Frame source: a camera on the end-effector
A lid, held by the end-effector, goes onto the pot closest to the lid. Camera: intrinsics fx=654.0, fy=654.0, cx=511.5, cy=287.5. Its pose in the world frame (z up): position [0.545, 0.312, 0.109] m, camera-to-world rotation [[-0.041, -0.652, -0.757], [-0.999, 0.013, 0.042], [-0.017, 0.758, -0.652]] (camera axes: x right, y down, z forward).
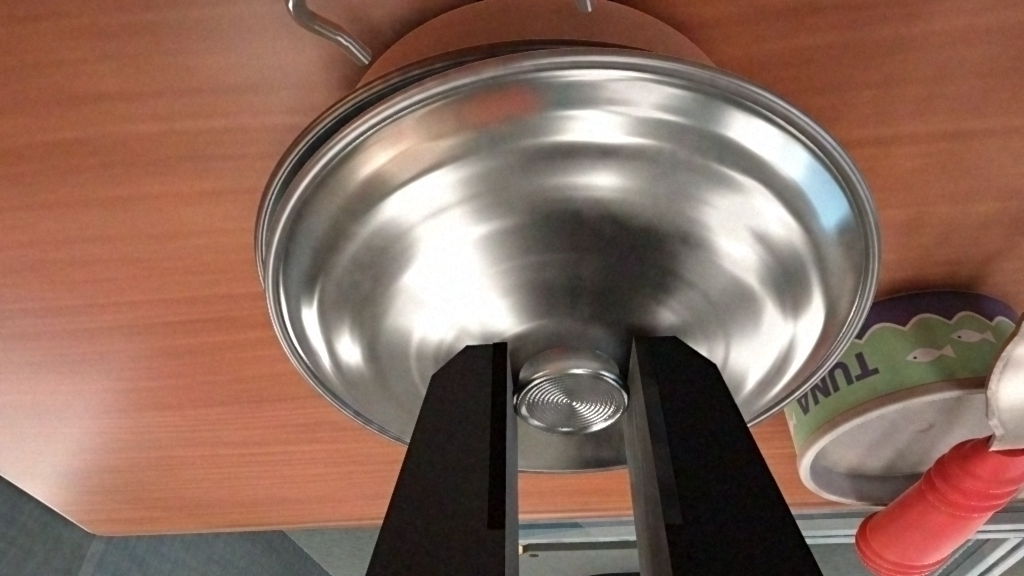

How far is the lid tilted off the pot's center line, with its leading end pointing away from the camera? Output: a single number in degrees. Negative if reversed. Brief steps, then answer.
Leading end at [564, 317]
10 mm back along its center line: [568, 366]
If it were straight, that would be at [567, 368]
The difference has a component of 2.0 px towards the camera
At about 3.63 px/mm, that's 2.0 / 3.63 = 0.6 mm
Its back end leans asin(0.6 / 10) = 3° that way, so its leading end points away from the camera
So: 3

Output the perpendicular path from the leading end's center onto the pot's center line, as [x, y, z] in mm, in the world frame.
[-5.5, 3.8, 0.0]

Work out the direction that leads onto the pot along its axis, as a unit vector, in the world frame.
[0.00, 0.00, -1.00]

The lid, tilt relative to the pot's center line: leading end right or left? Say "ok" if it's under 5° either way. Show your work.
Leading end at [564, 317]
10 mm back along its center line: [568, 366]
If it were straight, that would be at [567, 368]
The difference has a component of 1.1 px right
At about 6.5 px/mm, that's 1.1 / 6.5 = 0.2 mm
Its back end leans asin(0.2 / 10) = 1° that way, so its leading end points left
So: ok

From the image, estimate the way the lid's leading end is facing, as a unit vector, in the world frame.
[-0.06, 0.02, -1.00]

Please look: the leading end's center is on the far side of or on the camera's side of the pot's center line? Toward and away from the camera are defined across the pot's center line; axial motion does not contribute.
Camera's side

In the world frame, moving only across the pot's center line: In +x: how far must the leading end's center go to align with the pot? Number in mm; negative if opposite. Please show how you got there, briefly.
Move right ≈ -3.9 mm, along [0.03, -1.00, 0.00]
Move away from the camera ≈ 5.4 mm, along [-1.00, -0.03, 0.00]
x: -3.9 × 0.03 + 5.4 × -1.0 = -5.5 mm
So: -5.5

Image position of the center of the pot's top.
[541, 302]

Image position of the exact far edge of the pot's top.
[548, 436]

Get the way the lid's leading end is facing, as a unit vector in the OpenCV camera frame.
[0.00, -0.72, 0.69]

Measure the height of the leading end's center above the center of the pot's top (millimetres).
7.8

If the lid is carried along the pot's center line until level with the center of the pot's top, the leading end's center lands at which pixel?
[563, 281]
